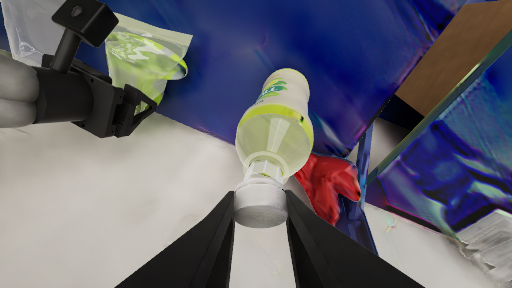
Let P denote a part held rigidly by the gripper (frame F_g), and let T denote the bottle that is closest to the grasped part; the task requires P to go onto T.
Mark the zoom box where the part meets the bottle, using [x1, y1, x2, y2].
[210, 140, 310, 240]
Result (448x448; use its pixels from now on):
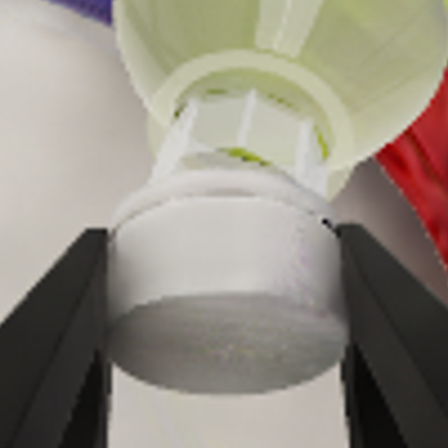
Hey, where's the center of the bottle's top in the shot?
(233,207)
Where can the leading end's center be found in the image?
(224,234)
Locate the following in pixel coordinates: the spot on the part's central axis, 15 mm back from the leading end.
(225,344)
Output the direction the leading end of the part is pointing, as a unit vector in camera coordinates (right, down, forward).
[0.00, -0.71, 0.70]
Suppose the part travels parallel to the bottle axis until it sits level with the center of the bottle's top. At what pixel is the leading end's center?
(230,206)
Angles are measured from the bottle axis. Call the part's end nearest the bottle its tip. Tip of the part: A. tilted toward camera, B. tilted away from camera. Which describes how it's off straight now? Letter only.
A
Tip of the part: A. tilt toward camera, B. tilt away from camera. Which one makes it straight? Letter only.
B
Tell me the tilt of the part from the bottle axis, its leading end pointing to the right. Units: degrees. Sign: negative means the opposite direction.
-12
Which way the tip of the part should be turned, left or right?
It should be turned to the right.
